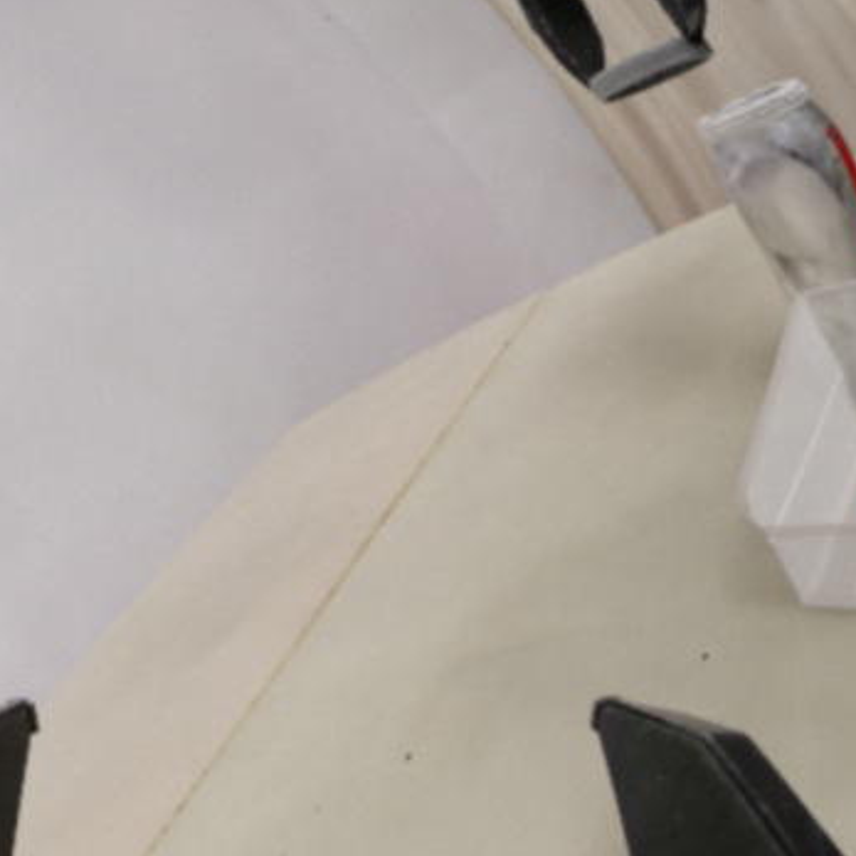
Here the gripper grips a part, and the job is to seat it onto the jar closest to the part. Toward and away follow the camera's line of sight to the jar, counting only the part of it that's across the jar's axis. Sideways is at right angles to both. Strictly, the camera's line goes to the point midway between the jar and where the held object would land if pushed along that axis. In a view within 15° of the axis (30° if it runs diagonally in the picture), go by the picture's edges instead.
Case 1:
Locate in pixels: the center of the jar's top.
[747, 99]
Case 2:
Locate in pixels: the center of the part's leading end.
[657, 79]
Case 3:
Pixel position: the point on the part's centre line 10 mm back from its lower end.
[643, 56]
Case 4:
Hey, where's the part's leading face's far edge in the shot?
[662, 82]
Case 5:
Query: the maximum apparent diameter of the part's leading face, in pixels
125 px
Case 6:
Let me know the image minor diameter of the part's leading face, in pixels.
12 px
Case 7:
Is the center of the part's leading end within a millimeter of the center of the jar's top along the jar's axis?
no
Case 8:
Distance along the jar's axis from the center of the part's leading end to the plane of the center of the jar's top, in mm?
20.0 mm
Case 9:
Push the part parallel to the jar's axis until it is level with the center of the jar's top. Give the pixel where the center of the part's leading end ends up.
[687, 124]
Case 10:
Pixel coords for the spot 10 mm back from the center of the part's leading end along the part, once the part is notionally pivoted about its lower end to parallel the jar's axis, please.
[641, 56]
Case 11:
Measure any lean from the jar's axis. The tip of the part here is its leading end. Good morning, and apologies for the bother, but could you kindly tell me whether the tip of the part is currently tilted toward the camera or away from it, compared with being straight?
Toward
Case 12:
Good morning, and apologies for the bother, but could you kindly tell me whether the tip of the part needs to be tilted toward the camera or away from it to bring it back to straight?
Away
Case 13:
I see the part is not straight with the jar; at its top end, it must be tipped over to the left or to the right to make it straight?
It must be tipped to the left.
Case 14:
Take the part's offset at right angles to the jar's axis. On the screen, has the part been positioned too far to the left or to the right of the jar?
It has been positioned too far to the left.
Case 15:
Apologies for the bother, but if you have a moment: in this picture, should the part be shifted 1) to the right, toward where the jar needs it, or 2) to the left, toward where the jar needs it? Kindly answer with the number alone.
1
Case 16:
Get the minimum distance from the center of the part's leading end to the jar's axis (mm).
29.2 mm
